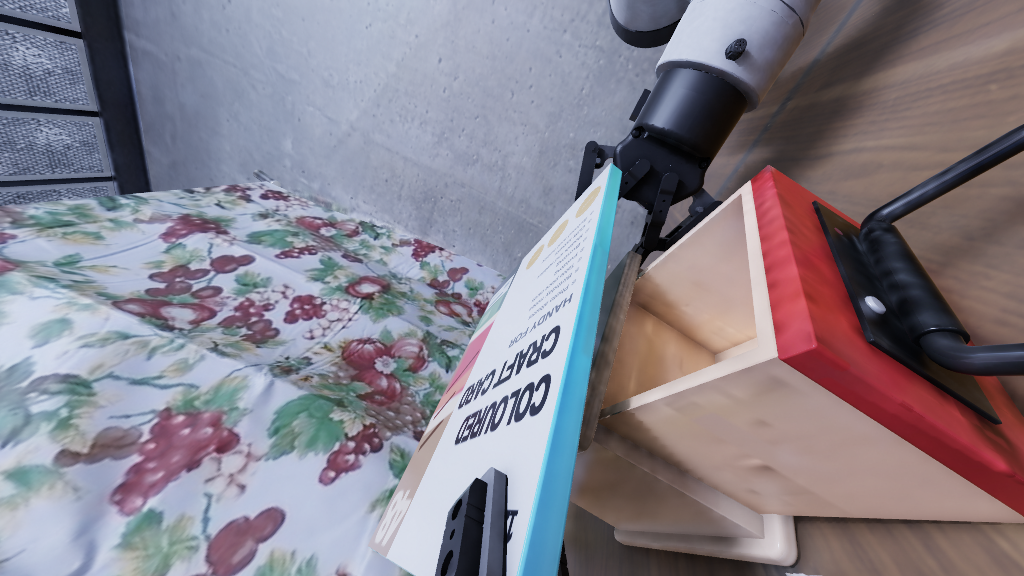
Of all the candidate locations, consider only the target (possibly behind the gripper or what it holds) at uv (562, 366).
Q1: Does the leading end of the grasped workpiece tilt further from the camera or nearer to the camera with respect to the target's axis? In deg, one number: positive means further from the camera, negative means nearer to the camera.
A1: 15.4

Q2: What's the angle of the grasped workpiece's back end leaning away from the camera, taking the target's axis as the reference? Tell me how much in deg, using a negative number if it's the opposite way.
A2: -15.4

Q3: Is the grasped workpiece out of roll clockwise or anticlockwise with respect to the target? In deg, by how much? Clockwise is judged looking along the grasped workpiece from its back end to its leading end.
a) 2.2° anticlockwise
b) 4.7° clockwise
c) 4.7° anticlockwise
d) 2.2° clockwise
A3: c

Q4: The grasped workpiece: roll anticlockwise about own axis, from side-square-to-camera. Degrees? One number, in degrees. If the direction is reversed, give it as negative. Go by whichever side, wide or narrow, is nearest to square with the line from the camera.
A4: 33.4

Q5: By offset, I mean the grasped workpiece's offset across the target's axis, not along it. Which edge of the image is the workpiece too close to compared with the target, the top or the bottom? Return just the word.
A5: bottom

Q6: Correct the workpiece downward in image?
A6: No

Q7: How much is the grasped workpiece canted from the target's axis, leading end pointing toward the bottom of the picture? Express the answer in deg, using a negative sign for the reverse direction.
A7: 2.9

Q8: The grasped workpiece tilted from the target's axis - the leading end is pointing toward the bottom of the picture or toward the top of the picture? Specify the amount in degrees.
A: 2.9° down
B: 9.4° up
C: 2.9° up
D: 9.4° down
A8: A

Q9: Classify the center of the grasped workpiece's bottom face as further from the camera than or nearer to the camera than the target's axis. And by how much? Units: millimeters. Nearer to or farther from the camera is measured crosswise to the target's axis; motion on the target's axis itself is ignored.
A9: Hard to tell from this view: somewhere between 5.0 mm nearer and 14.0 mm further. I'd look again from closer, or from another side.
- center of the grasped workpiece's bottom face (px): (511, 349)
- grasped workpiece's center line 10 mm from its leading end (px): (500, 343)
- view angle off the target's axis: 80.0°
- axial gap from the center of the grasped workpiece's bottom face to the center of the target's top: 42.0 mm
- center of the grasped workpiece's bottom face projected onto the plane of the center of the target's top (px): (557, 375)
